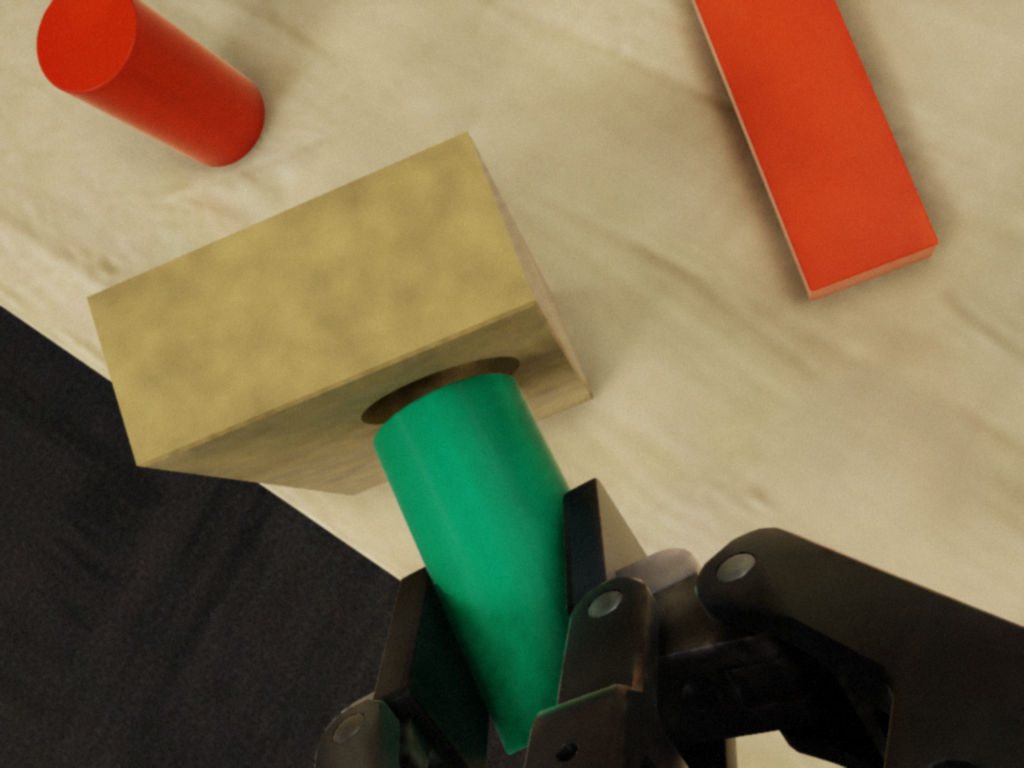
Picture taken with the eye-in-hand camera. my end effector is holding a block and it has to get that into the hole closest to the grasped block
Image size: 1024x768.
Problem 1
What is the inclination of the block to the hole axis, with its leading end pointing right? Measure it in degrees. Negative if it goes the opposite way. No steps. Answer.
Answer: -5

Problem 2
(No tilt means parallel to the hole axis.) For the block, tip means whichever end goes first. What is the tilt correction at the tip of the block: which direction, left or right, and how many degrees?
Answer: Right, 5°

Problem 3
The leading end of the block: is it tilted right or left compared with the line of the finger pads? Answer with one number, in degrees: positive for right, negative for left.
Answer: -1

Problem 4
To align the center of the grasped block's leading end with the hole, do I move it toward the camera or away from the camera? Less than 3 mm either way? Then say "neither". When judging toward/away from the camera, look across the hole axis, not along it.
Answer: neither

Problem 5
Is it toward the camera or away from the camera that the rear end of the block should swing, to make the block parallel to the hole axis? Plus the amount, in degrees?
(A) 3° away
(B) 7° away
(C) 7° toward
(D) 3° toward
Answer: B

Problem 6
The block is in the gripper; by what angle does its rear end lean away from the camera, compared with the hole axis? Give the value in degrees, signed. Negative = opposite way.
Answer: -7

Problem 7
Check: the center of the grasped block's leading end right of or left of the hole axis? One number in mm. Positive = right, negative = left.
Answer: -0.7

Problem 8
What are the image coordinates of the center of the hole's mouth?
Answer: x=441, y=391

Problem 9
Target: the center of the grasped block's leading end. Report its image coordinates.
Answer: x=445, y=413

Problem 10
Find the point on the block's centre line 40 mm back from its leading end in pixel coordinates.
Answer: x=536, y=610

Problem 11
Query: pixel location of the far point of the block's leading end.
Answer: x=454, y=434

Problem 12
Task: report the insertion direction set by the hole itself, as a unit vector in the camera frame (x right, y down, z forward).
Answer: [-0.35, -0.91, 0.20]

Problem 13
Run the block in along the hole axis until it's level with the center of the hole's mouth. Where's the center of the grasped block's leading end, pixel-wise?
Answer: x=437, y=393

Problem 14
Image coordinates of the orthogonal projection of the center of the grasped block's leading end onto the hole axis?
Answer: x=449, y=411
